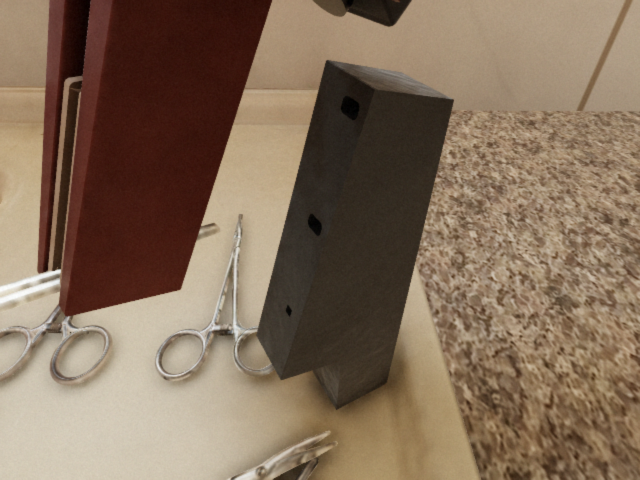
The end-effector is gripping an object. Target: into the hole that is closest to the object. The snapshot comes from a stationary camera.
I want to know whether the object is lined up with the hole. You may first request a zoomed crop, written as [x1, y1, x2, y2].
[200, 130, 370, 300]
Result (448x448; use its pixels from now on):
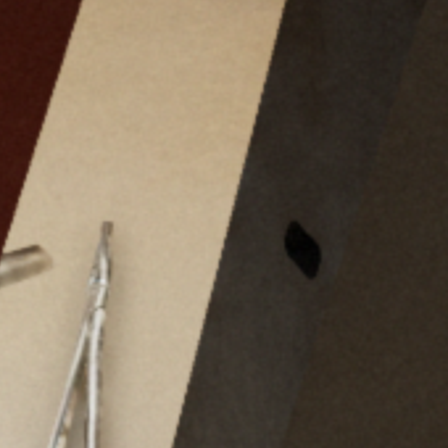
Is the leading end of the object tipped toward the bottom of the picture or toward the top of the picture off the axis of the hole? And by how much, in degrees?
12° up
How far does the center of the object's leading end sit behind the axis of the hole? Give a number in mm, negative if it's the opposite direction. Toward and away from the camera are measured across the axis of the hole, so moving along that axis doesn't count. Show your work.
Leading end at (47, 256), hole at (302, 249)
Gap along the axis ≈ 28.8 mm
Pushed straight in, it lands at (308, 233)
Its miss has a component of 7.3 px toward the viewer
Scale that way ≈ 5.12 px/mm
Offset = 7.3 / 5.12 = 1.4 mm
Answer: -1.4
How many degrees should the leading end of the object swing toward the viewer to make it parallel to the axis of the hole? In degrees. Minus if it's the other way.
8
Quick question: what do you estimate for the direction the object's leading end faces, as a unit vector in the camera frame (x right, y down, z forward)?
[0.70, -0.30, 0.64]
